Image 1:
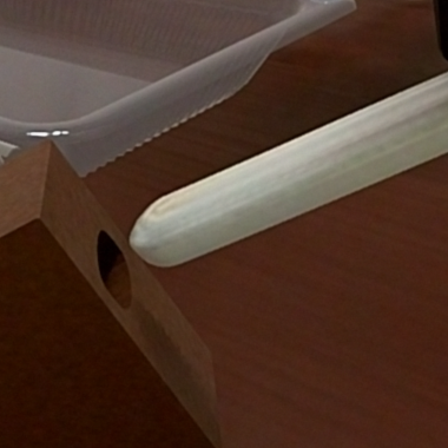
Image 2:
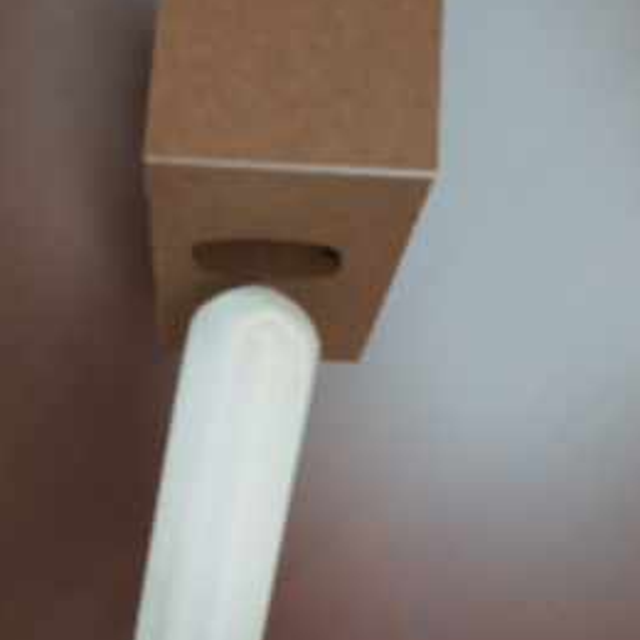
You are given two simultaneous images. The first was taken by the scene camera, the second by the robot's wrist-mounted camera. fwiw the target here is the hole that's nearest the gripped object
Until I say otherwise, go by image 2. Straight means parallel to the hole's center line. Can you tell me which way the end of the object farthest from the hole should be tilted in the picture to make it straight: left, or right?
Right

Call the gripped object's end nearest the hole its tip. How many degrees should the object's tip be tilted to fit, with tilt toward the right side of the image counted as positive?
-6°

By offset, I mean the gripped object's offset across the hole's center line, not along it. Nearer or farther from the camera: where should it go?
farther

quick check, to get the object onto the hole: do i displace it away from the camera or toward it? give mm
away from the camera, 2.8 mm
